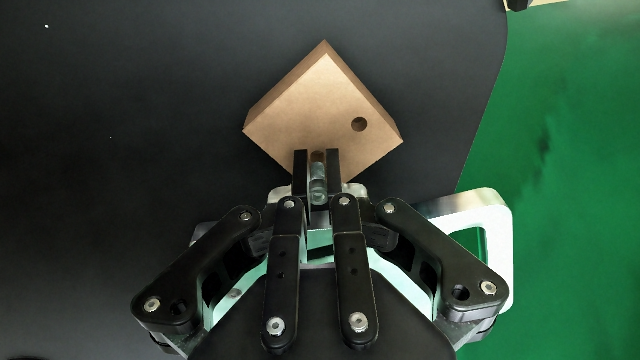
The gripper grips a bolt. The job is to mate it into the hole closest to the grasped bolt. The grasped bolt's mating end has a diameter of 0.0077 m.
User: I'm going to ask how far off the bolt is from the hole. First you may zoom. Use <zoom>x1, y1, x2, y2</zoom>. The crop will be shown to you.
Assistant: <zoom>270, 110, 370, 210</zoom>
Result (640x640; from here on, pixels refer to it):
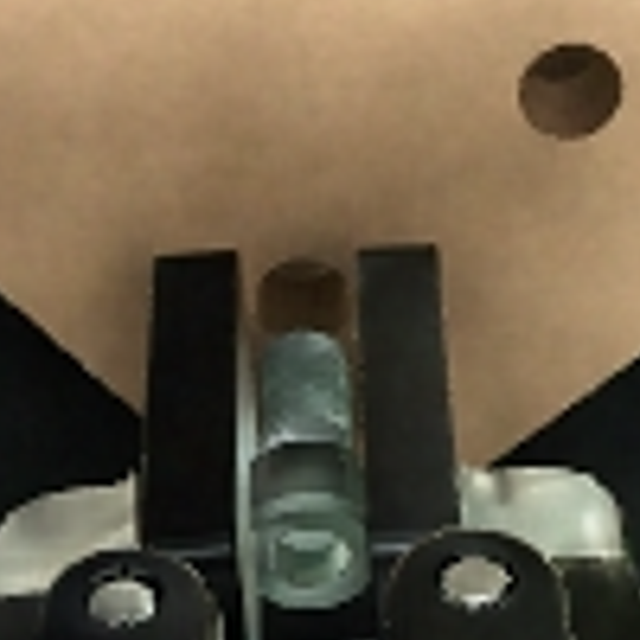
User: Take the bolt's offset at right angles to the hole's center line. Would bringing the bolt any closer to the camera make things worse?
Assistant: No
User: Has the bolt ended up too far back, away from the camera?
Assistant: Yes
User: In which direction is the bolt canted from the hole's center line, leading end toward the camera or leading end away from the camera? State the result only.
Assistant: Toward
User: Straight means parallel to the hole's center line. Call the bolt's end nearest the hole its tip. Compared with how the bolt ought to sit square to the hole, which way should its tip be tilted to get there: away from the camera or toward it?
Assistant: Away from the camera
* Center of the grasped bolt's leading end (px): (303, 365)
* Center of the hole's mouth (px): (303, 302)
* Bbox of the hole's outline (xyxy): [253, 258, 353, 344]
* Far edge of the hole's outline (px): (304, 344)
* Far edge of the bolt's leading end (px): (304, 399)
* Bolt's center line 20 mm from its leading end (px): (308, 518)
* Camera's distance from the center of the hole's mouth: 20.1 cm
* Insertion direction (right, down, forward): [-0.02, -0.56, 0.83]
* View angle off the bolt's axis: 39 degrees
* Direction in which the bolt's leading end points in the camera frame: [-0.02, -0.65, 0.76]
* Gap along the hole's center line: 2.6 mm
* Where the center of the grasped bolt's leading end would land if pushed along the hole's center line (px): (303, 349)
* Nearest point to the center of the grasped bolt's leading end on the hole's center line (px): (303, 317)
